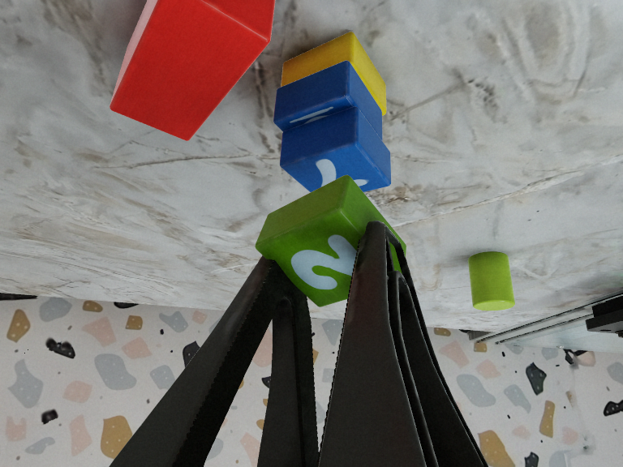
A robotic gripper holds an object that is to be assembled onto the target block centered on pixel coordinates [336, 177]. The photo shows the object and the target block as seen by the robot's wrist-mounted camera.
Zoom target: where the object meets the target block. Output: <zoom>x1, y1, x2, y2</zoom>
<zoom>240, 0, 520, 280</zoom>
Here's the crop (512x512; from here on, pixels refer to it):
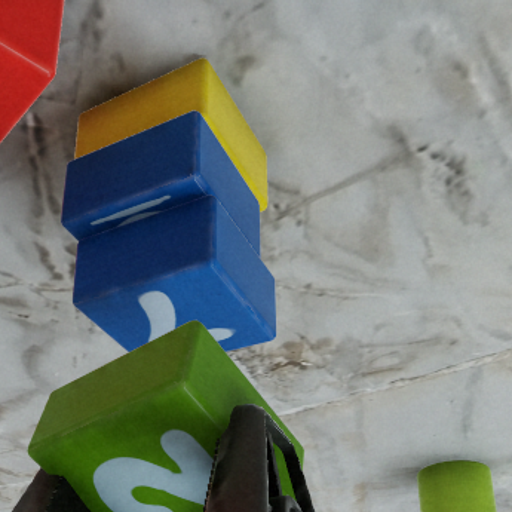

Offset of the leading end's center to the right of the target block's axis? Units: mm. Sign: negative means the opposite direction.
0

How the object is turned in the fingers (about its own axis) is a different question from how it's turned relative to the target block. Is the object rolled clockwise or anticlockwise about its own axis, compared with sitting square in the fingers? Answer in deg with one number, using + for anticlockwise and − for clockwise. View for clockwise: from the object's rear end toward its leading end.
10.7

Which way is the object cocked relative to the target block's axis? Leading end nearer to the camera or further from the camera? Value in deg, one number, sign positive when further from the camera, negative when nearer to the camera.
21.6

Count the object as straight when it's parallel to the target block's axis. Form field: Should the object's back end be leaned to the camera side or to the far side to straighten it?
The back end should be leaned 21.6° to the far side.

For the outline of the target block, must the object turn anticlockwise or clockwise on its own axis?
Clockwise

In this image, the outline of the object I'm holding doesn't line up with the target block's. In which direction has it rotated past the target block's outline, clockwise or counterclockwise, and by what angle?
Counterclockwise, 9.9°.

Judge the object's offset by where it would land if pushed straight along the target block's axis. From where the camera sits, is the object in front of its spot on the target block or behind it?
in front

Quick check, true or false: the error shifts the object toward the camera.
True

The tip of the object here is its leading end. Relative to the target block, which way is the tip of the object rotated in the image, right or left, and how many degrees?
Right, 8.7 degrees

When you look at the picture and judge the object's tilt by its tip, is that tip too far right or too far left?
The tip is too far right.
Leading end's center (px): (176, 418)
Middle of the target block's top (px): (177, 324)
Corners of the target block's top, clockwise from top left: (68, 306), (212, 261), (280, 341), (150, 373)
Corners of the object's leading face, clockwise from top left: (48, 389), (198, 312), (308, 448), (159, 501)
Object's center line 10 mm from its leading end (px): (165, 465)
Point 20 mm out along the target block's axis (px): (174, 425)
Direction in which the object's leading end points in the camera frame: [0.21, -0.69, 0.69]
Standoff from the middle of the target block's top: 24 mm
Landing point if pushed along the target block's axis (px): (180, 284)
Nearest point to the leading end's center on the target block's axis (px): (173, 449)
